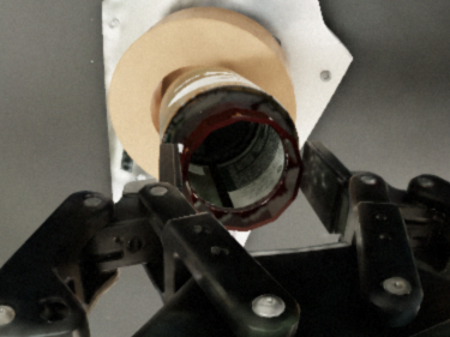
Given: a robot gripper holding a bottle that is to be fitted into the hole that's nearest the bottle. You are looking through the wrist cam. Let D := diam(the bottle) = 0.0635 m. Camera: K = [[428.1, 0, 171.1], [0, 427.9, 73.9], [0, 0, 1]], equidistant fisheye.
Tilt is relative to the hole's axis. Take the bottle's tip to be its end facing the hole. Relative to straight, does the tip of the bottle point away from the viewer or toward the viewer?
away
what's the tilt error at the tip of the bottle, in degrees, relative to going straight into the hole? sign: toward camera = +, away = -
-17°
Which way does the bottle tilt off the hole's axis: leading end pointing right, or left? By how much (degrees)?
Left, 10 deg
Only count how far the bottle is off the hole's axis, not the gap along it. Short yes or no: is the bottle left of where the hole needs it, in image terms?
No
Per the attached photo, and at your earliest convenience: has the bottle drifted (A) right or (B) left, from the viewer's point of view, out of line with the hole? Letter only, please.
A
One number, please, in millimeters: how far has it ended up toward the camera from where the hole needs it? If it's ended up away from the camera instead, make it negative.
+6.4 mm
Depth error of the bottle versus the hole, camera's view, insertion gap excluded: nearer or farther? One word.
nearer
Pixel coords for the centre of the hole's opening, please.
(199, 113)
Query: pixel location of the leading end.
(208, 114)
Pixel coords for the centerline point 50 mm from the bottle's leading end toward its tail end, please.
(220, 134)
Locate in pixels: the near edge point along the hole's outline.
(215, 68)
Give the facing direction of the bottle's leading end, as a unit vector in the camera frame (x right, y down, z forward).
[-0.03, -0.12, 0.99]
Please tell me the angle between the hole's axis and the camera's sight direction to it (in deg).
26 deg
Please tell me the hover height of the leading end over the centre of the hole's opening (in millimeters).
9.9 mm
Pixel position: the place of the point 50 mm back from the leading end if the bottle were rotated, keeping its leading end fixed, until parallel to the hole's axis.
(195, 153)
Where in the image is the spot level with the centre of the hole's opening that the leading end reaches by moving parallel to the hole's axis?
(210, 108)
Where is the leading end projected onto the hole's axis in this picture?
(196, 120)
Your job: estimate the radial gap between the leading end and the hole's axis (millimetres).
8.8 mm
